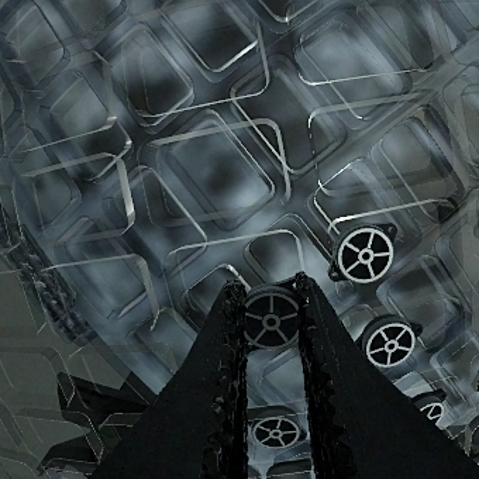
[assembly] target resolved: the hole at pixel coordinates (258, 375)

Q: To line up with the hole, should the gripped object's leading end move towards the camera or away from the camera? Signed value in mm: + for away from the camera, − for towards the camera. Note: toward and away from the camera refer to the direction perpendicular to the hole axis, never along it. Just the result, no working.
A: +25
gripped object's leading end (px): [271, 313]
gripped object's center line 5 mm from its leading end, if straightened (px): [271, 321]
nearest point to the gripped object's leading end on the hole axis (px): [258, 382]
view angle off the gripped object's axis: 21°
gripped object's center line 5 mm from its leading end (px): [271, 320]
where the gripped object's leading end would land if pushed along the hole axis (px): [271, 307]
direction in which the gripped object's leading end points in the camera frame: [0.00, -0.02, 1.00]
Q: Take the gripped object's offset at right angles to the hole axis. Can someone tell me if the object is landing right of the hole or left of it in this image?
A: It's landing right of it.
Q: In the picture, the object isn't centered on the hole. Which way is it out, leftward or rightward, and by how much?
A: Rightward, 3 mm
